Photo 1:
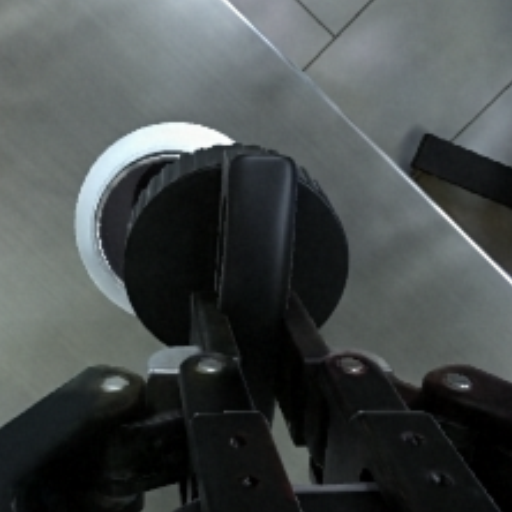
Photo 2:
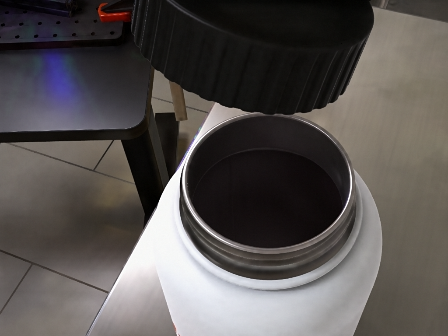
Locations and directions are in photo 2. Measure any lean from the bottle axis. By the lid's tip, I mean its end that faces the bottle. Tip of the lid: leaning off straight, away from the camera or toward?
Toward

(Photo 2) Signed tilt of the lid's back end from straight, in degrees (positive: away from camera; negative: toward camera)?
+11°

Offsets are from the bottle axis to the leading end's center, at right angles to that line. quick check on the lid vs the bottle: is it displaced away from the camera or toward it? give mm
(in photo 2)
away from the camera, 21.0 mm

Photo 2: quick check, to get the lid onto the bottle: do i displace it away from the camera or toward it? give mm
toward the camera, 21.0 mm

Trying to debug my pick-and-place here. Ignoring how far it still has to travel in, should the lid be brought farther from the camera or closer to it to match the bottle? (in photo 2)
Closer

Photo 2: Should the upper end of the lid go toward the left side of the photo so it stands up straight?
Yes

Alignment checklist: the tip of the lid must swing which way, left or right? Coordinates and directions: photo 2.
right

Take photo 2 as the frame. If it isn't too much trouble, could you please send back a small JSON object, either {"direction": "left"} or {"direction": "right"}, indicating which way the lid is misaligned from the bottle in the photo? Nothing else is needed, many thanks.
{"direction": "left"}

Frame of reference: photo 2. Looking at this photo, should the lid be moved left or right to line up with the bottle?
It should be moved right.

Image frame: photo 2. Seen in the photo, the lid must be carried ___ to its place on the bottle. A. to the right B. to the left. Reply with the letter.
A
